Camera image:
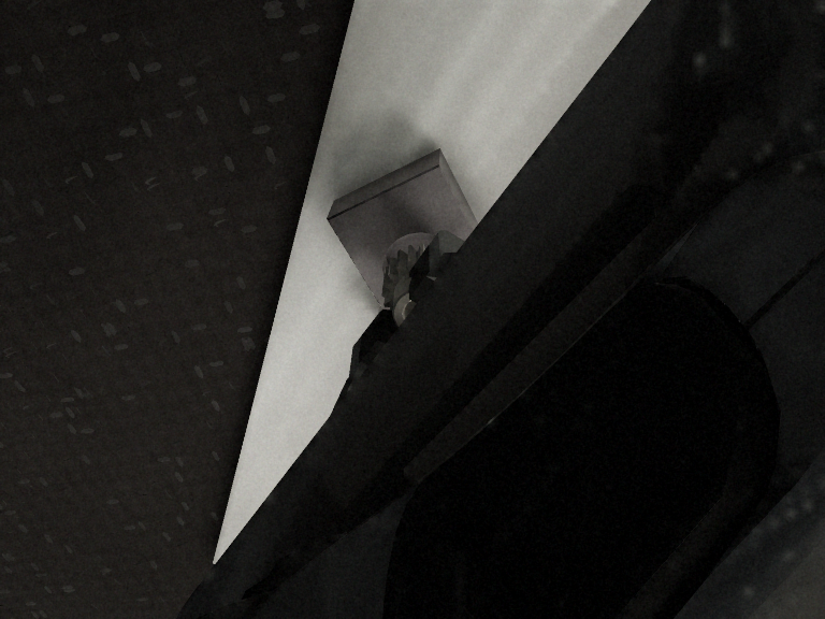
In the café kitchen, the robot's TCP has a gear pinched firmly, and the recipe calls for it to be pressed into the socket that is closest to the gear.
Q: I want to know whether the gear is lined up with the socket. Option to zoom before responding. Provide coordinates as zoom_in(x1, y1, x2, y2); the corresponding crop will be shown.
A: zoom_in(350, 190, 490, 330)
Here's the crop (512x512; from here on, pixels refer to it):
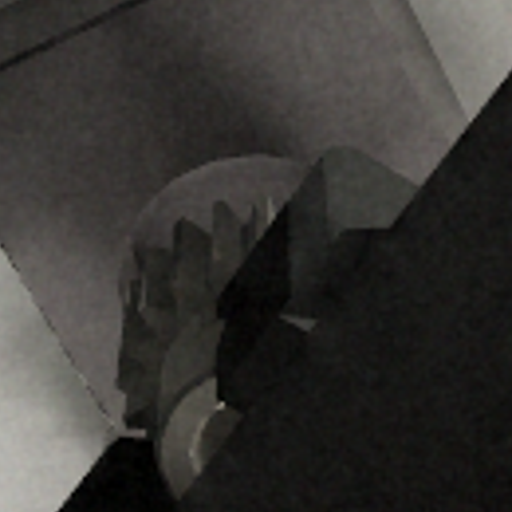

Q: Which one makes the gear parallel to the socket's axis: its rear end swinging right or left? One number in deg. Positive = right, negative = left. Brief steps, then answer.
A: Leading end at (263, 322)
10 mm back along its center line: (262, 383)
If it were straight, that would be at (258, 381)
The difference has a component of 4.0 px right
At about 12.92 px/mm, that's 4.0 / 12.92 = 0.3 mm
Its rear end leans asin(0.3 / 10) = 2° that way, so its leading end points left
=> -2

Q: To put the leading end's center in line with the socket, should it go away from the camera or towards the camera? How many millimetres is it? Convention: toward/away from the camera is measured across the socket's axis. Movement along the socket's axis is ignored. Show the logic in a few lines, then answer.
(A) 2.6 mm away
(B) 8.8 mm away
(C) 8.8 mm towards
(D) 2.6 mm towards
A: Leading end at (263, 322), socket at (260, 286)
Gap along the axis ≈ 11.3 mm
Pushed straight in, it lands at (269, 259)
Its miss has a component of 27.7 px towards the camera
Scale that way ≈ 10.55 px/mm
Offset = 27.7 / 10.55 = 2.6 mm
=> A
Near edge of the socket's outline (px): (271, 155)
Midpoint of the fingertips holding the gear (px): (258, 394)
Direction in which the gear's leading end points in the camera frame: [0.02, -0.51, 0.86]
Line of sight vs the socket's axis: 27°
